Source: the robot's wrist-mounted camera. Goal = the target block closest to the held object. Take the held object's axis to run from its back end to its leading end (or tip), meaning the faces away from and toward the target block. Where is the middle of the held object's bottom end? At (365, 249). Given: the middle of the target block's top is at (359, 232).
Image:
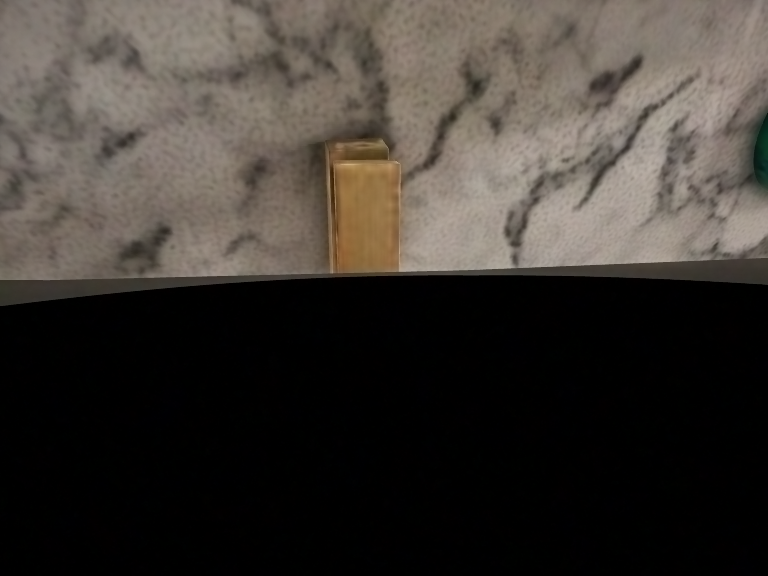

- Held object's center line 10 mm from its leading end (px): (368, 256)
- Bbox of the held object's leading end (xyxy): [333, 159, 394, 329]
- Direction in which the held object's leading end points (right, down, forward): [-0.14, -0.36, 0.92]
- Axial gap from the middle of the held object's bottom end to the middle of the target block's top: 12 mm
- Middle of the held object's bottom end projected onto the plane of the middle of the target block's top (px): (360, 236)
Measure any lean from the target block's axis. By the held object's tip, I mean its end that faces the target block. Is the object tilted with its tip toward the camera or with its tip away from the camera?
It's tilted 13.6° with its tip away from the camera.
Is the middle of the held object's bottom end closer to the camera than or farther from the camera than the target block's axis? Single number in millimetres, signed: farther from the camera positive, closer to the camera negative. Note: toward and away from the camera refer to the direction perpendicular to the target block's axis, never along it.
2
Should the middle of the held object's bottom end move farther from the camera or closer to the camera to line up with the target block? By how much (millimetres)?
2 mm closer
